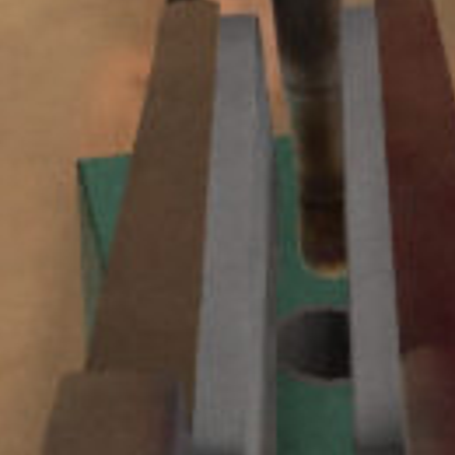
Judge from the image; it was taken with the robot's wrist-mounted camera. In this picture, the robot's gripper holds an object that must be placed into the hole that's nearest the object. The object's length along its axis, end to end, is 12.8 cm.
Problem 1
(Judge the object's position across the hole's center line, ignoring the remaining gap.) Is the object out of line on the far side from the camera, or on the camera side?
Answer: On the camera side, 1.5 mm.
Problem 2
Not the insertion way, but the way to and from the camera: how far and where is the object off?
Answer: 1.5 mm too close to the camera
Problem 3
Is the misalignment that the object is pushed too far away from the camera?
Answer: No
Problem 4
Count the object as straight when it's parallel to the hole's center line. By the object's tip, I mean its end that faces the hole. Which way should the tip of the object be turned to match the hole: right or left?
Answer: Left
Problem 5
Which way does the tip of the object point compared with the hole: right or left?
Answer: Right
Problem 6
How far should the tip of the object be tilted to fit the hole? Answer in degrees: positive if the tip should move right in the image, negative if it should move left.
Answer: -6°
